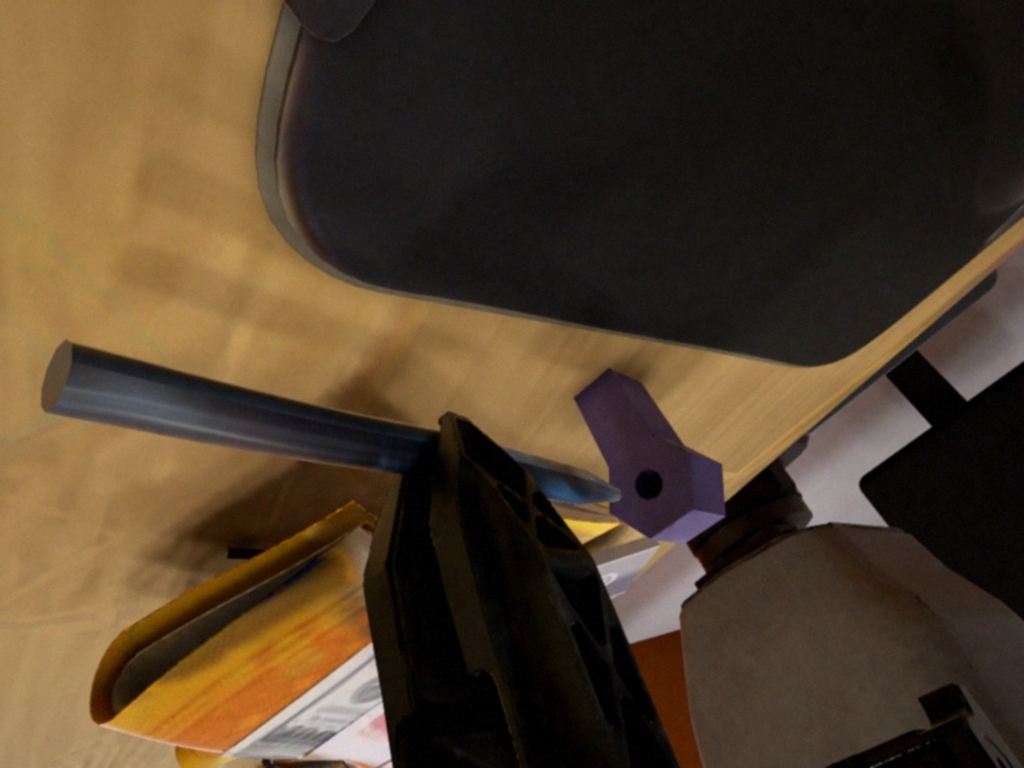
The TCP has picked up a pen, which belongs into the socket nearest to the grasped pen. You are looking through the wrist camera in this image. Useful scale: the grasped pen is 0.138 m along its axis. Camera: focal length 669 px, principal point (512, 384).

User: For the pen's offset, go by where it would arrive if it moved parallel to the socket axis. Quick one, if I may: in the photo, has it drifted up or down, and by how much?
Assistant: Down, 4.8 mm
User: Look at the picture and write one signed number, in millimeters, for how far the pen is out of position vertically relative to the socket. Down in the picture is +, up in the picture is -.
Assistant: +4.8 mm
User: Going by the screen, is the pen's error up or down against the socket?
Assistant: The error is down on the screen.
